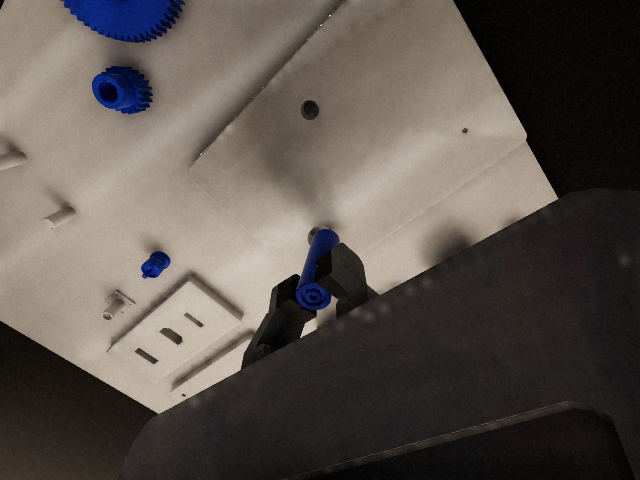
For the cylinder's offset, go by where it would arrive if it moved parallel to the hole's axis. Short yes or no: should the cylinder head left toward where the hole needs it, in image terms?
Yes
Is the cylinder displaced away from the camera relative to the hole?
No
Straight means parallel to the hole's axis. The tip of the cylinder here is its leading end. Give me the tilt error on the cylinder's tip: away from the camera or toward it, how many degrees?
Toward the camera, 3.0°
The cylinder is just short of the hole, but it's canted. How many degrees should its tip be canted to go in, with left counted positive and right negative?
+4.8°
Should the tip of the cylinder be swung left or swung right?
It should be swung left.
